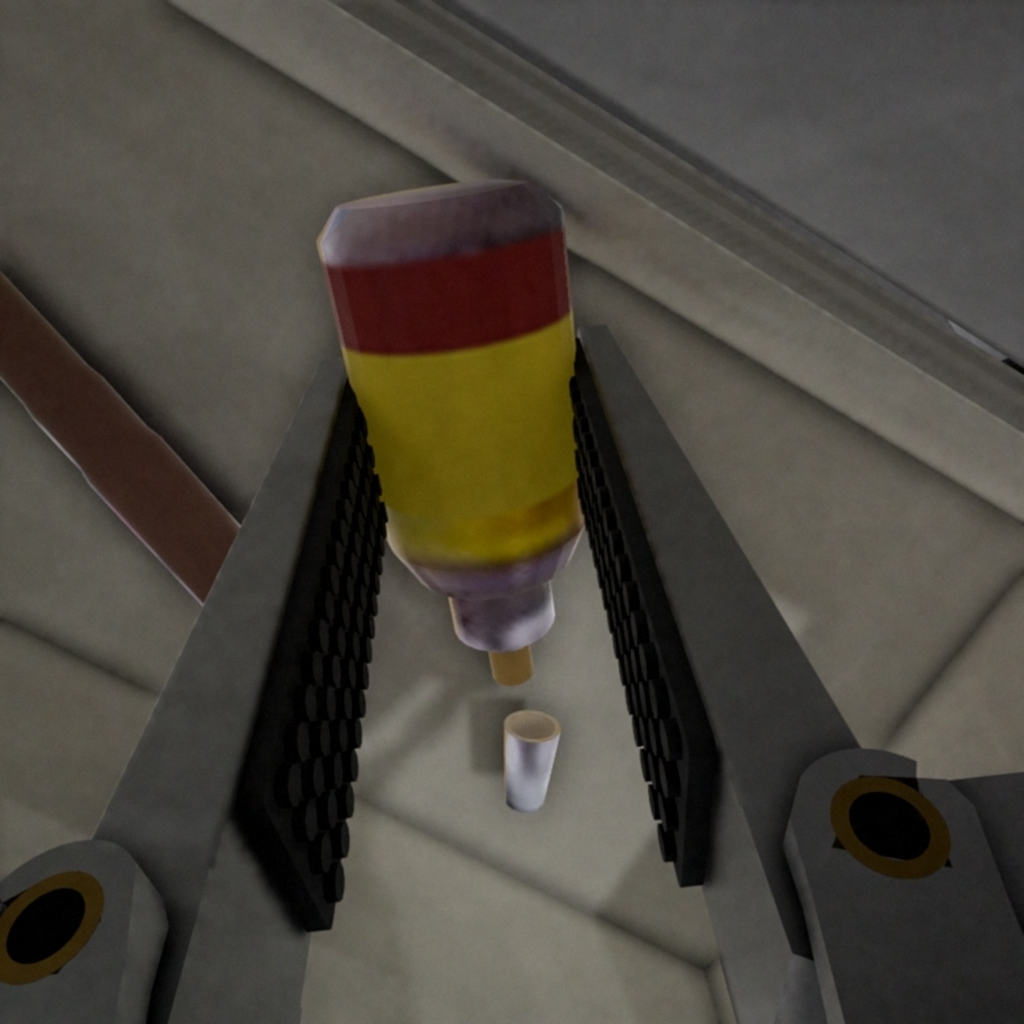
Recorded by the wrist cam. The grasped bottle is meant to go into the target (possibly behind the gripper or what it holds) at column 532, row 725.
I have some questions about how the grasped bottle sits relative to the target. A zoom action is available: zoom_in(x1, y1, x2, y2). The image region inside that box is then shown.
zoom_in(350, 520, 660, 830)
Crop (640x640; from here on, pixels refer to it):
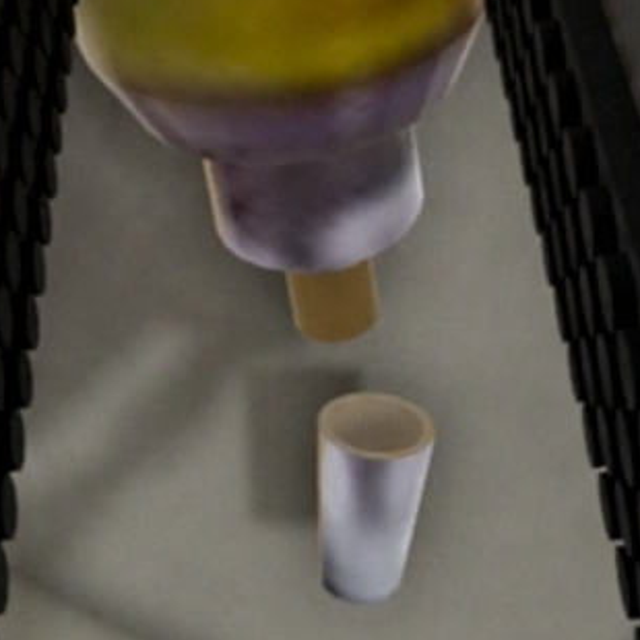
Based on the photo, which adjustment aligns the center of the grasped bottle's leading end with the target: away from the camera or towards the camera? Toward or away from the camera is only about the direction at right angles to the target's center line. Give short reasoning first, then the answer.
Leading end at (337, 314), target at (376, 425)
Gap along the axis ≈ 12.0 mm
Pushed straight in, it lands at (324, 433)
Its miss has a component of 14.6 px towards the camera
Scale that way ≈ 6.19 px/mm
Offset = 14.6 / 6.19 = 2.4 mm
Answer: away
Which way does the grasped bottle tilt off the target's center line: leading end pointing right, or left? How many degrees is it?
12 deg right
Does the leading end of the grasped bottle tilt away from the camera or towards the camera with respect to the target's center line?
away
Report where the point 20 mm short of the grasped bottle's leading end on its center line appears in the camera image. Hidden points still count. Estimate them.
(306, 122)
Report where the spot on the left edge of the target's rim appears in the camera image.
(328, 419)
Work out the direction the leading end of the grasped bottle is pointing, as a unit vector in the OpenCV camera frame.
[0.13, 0.88, 0.46]
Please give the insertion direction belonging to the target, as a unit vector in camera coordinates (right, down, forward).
[-0.09, 0.95, 0.28]
